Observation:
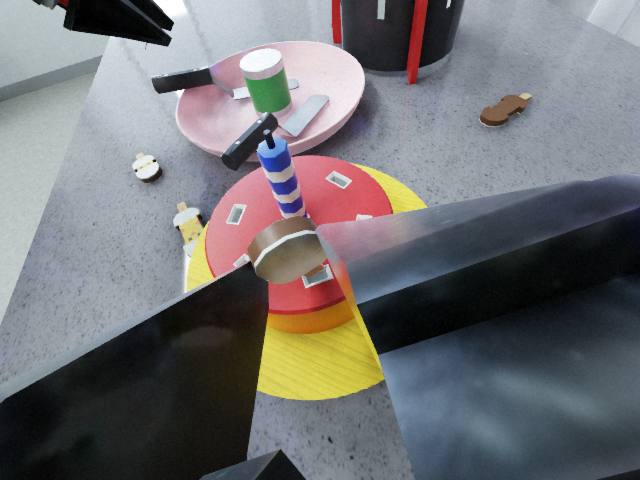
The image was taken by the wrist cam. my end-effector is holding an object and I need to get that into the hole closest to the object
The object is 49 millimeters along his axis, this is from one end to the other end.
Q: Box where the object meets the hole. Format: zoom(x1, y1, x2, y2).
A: zoom(270, 180, 370, 280)
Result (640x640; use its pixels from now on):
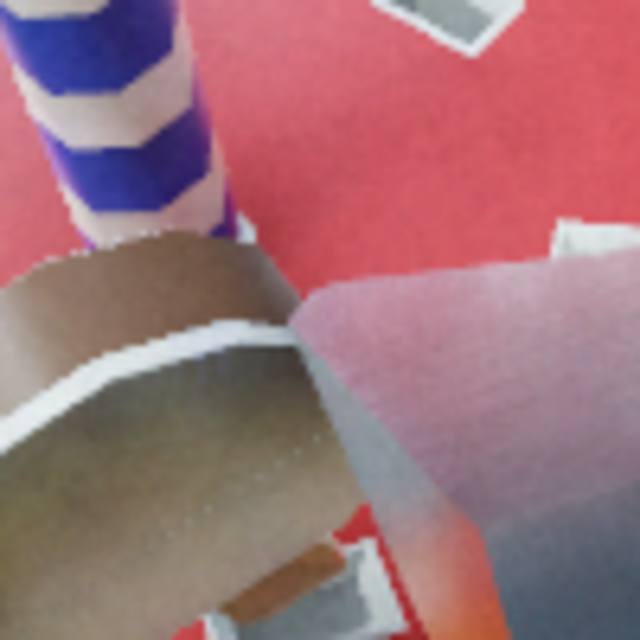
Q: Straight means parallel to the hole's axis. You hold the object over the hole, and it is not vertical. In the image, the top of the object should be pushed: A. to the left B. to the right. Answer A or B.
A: B
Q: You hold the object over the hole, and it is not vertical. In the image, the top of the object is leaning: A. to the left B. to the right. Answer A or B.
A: A
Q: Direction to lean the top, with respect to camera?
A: Away from the camera.
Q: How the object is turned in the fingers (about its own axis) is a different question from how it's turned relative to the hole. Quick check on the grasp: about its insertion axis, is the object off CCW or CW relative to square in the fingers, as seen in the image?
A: CCW
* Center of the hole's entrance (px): [300, 614]
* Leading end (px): [300, 589]
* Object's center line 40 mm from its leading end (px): [79, 420]
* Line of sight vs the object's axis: 22°
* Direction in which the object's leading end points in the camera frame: [0.28, 0.33, 0.90]
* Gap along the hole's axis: 2.7 mm
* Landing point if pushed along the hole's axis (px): [305, 605]
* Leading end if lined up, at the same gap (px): [295, 598]
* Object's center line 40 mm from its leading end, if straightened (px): [203, 271]
